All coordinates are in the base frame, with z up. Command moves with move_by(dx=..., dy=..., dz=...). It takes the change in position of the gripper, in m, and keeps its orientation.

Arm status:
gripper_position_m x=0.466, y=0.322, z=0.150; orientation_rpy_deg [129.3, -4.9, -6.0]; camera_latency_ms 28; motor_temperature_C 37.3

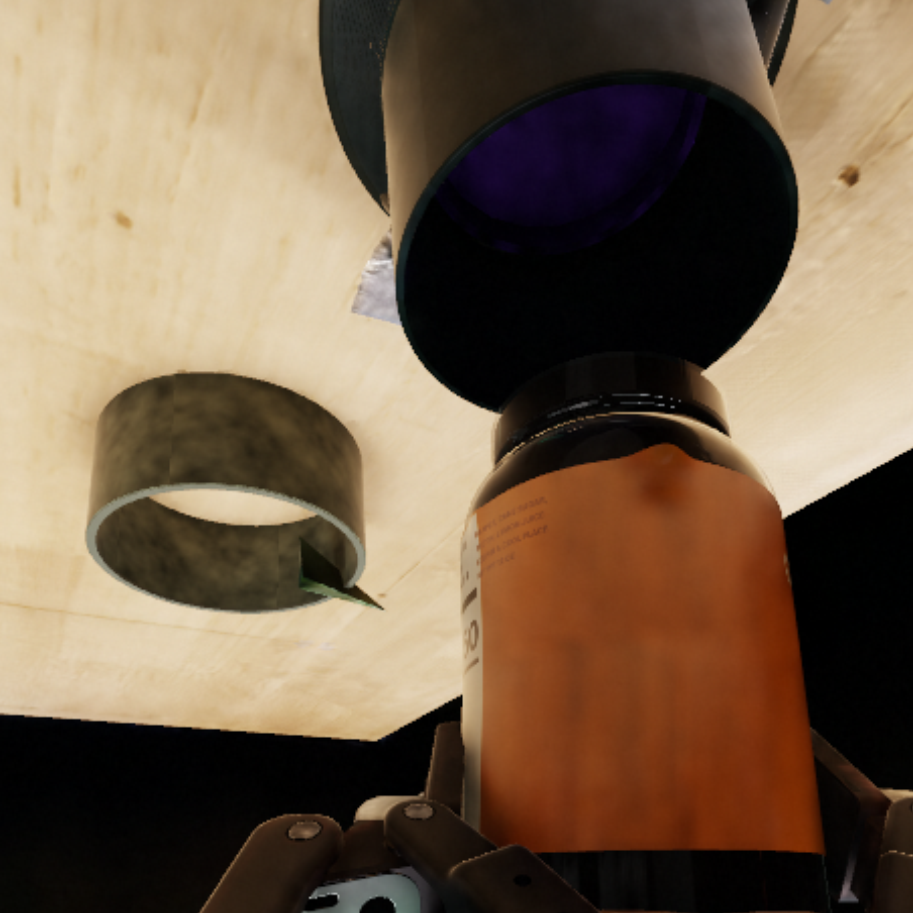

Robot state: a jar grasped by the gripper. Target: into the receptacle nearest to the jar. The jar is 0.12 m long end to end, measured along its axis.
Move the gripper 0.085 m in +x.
move_by(dx=0.085, dy=0.000, dz=0.000)
